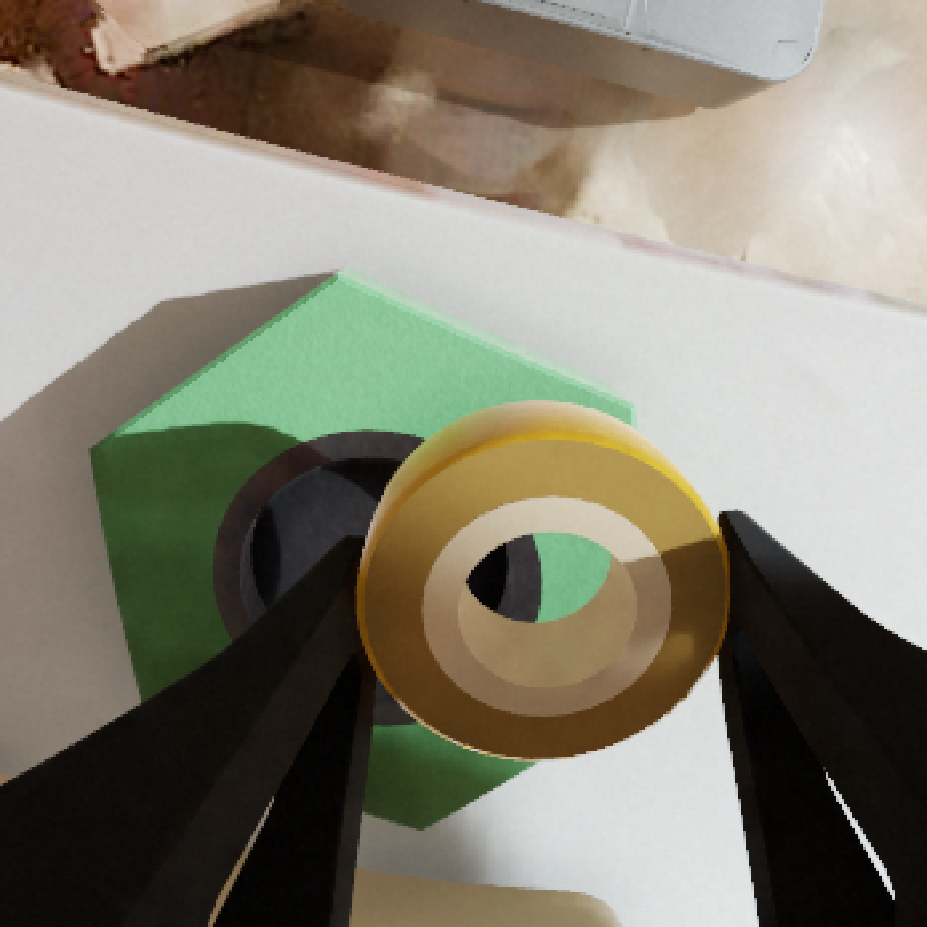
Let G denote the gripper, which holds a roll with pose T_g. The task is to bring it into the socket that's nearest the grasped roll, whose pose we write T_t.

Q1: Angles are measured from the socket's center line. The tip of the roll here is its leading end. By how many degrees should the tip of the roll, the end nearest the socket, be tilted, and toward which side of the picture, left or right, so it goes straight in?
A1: 3° to the left
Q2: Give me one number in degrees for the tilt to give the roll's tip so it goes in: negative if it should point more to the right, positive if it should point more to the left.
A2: +3°
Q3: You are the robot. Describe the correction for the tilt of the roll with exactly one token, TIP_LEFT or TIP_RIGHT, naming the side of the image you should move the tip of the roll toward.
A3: TIP_LEFT
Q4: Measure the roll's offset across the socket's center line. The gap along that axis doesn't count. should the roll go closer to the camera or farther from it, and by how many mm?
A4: farther from the camera, 13.8 mm
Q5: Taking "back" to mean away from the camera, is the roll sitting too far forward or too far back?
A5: too far forward
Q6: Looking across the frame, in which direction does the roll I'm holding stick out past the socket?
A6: To the right.
